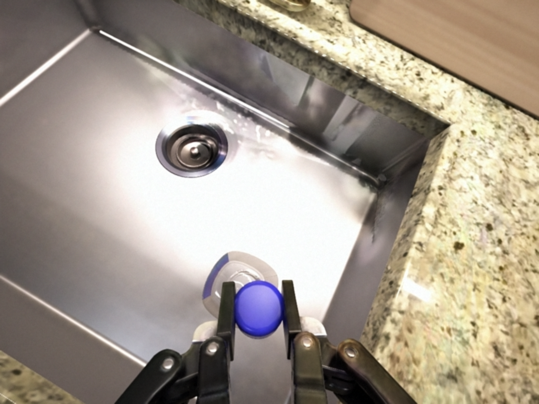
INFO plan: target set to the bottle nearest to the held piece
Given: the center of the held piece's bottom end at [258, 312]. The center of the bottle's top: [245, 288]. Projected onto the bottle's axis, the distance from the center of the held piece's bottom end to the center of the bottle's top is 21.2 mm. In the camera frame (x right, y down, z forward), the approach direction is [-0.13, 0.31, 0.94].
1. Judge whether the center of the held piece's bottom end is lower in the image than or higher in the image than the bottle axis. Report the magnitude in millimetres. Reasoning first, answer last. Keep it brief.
Leading end at [258, 312], bottle at [245, 288]
Gap along the axis ≈ 21.2 mm
Pushed straight on, it lands at [255, 309]
Its miss has a component of 20.9 px toward the bottom of the picture
Scale that way ≈ 1.48 px/mm
Offset = 20.9 / 1.48 = 14.1 mm
=> 14.1 mm lower
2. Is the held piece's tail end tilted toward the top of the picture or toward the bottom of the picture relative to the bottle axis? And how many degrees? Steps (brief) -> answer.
Leading end at [258, 312]
20 mm back along its center line: [258, 306]
If it were straight, that would be at [261, 316]
The difference has a component of 9.7 px toward the top of the picture
At about 1.92 px/mm, that's 9.7 / 1.92 = 5.1 mm
Its tail end leans asin(5.1 / 20) = 15° that way, so its leading end points toward the bottom of the picture
=> 15 deg up
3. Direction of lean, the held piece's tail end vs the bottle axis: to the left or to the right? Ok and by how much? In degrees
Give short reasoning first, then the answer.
Leading end at [258, 312]
20 mm back along its center line: [258, 306]
If it were straight, that would be at [261, 316]
The difference has a component of 2.9 px to the left
At about 1.76 px/mm, that's 2.9 / 1.76 = 1.6 mm
Its tail end leans asin(1.6 / 20) = 5° that way, so its leading end points to the right
=> 5 deg left
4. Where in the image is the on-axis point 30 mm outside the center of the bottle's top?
[247, 289]
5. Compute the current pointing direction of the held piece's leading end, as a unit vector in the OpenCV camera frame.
[-0.04, 0.55, 0.84]
